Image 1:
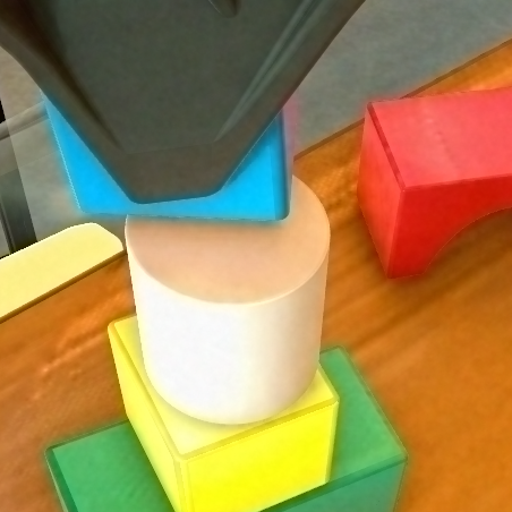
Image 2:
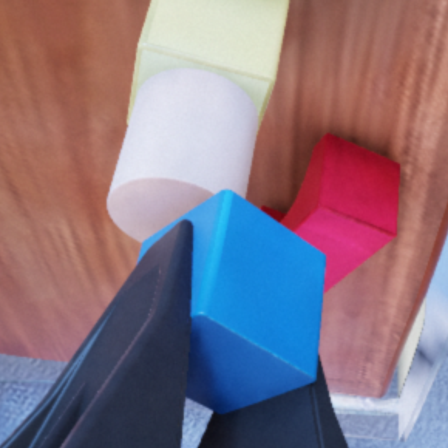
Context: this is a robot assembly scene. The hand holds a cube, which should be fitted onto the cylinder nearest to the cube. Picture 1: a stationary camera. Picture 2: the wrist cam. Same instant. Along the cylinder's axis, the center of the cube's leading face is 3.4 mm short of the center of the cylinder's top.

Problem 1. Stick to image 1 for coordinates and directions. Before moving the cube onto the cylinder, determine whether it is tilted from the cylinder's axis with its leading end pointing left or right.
Right

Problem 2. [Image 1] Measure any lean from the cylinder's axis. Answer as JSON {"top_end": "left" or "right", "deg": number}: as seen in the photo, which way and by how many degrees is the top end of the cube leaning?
{"top_end": "left", "deg": 4}
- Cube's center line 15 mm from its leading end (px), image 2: [223, 308]
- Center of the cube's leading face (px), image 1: [193, 141]
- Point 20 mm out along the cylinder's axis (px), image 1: [225, 113]

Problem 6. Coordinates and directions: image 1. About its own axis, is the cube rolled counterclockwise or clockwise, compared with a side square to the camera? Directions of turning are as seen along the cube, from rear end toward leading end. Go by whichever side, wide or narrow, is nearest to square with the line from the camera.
Clockwise
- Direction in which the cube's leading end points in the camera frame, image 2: [0.12, -0.81, 0.57]

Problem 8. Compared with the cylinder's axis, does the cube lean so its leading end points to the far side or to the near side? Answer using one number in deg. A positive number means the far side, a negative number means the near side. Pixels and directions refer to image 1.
2

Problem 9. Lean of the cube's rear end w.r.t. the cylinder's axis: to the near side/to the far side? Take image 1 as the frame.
Near side
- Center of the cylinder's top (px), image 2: [173, 218]
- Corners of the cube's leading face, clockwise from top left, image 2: [139, 242], [226, 184], [330, 256], [239, 302]
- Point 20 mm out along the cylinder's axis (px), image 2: [154, 301]
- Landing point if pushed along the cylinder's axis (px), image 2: [236, 236]
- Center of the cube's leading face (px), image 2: [233, 249]

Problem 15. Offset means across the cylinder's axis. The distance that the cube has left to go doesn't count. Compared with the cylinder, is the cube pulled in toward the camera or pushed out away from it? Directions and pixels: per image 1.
Pushed out

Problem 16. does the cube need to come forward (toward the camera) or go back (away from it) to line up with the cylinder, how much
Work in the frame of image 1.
forward, 13.2 mm
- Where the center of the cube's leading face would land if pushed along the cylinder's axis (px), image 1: [194, 159]
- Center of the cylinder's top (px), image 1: [228, 226]

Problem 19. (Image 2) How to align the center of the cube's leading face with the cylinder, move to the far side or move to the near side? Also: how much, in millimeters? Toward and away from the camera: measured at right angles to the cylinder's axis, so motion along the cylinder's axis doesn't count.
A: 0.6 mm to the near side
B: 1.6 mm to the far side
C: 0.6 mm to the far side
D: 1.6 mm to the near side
D

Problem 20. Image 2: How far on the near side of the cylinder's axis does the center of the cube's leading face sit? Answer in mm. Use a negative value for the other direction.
-1.6
